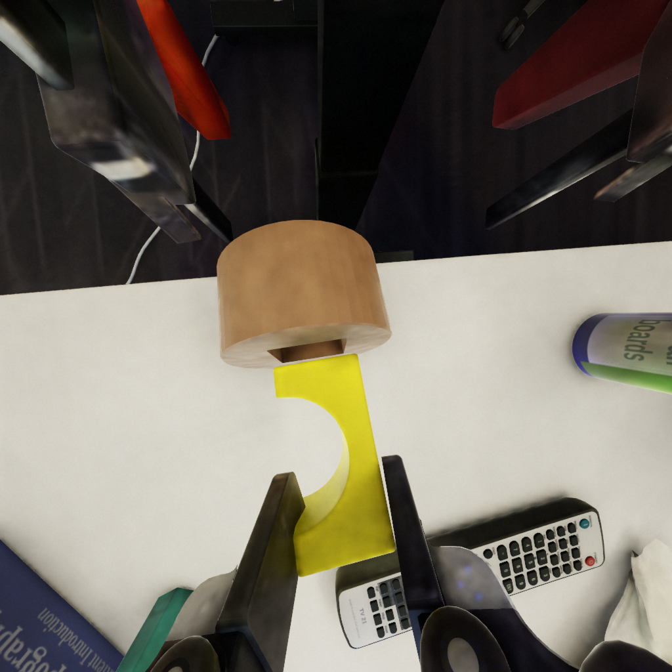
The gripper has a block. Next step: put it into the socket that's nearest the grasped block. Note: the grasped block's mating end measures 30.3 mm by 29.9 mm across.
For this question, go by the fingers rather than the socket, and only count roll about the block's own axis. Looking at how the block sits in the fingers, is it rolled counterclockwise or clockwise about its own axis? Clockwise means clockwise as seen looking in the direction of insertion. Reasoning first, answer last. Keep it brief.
Across its leading end, its midline runs from (279, 371) to (352, 359)
Square in the fingers, that would run from (281, 372) to (352, 358)
So it's rolled about 13° clockwise
Answer: Clockwise
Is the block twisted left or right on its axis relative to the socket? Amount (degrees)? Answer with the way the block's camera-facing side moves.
3° right
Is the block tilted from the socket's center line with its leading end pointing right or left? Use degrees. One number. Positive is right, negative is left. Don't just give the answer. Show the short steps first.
Leading end at (316, 365)
50 mm back along its center line: (338, 505)
If it were straight, that would be at (336, 506)
The difference has a component of 2.5 px right
At about 2.87 px/mm, that's 2.5 / 2.87 = 0.9 mm
Its tail end leans asin(0.9 / 50) = 1° that way, so its leading end points left
Answer: -1
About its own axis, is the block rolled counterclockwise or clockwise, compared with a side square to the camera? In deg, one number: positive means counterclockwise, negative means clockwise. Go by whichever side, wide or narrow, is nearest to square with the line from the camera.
-1
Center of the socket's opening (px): (310, 352)
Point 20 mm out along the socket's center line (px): (316, 396)
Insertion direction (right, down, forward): [-0.16, -0.95, 0.26]
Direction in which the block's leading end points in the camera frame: [-0.18, -0.95, 0.24]
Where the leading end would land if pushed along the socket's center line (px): (313, 345)
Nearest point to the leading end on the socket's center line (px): (313, 370)
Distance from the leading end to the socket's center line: 12.7 mm
